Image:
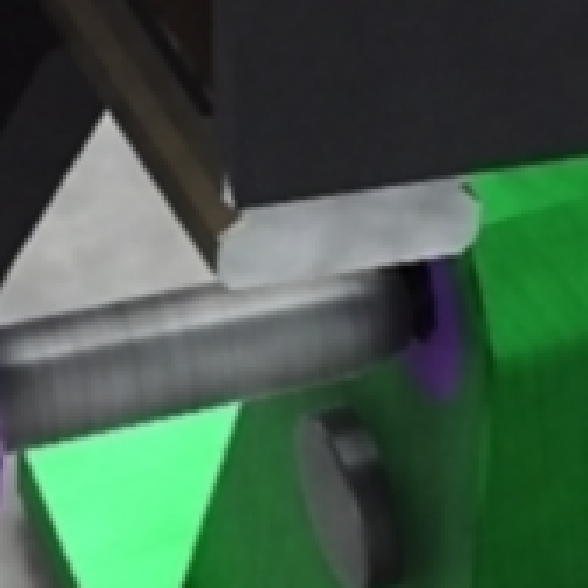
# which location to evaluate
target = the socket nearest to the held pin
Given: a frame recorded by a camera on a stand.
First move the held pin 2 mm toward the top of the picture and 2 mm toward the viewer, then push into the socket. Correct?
No. Swing the held pin's tail end 5° toward the bottom of the picture and 4° away from the viewer, pivoting on its leading end. Then make that move, and slide it straight in.
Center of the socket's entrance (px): (407, 268)
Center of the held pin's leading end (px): (397, 304)
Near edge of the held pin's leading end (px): (414, 300)
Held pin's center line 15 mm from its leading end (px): (181, 352)
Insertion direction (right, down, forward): [0.90, -0.31, 0.32]
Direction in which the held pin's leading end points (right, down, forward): [0.89, -0.23, 0.39]
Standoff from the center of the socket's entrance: 1 mm
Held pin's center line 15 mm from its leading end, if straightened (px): (182, 371)
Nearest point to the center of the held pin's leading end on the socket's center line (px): (395, 271)
